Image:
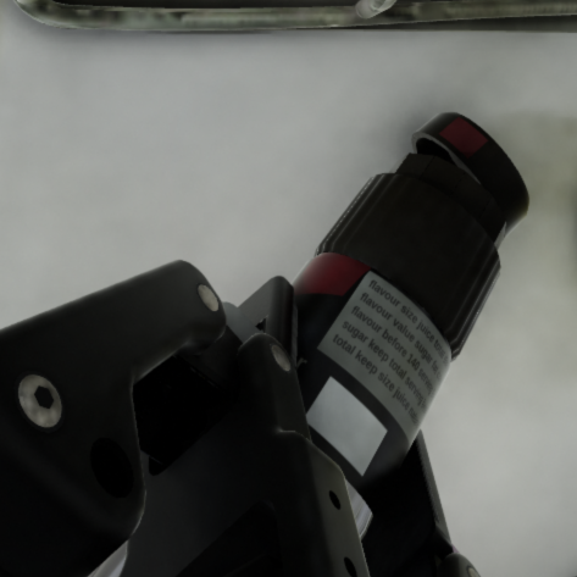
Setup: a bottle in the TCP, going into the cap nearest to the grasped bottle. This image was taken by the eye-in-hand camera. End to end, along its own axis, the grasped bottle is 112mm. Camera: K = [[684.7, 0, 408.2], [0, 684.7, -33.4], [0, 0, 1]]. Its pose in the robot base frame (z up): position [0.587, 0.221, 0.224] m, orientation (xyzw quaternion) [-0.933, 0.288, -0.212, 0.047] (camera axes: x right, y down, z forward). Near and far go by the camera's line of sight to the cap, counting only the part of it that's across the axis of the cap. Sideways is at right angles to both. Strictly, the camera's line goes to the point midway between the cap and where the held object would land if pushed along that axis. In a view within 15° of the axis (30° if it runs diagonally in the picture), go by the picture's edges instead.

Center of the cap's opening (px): (455, 186)
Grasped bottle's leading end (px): (448, 199)
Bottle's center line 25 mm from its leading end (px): (401, 274)
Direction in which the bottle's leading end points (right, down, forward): [0.52, -0.55, 0.65]
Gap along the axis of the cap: 0.010 m
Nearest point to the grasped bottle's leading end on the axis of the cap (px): (432, 207)
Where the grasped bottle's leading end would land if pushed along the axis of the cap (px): (473, 176)
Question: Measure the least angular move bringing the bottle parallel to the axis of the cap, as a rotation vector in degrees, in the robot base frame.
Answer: [0, -16, -8]
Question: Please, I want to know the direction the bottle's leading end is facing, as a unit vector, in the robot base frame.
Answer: [0.95, 0.15, -0.28]
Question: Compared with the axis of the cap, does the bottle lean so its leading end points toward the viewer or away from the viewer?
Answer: Away
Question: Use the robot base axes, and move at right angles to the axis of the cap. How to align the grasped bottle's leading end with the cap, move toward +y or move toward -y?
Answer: -y
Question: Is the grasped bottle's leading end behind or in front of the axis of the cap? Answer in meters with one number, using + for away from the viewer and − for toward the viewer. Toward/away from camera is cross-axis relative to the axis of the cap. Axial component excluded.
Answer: -0.020
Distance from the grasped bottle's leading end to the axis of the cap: 0.020 m
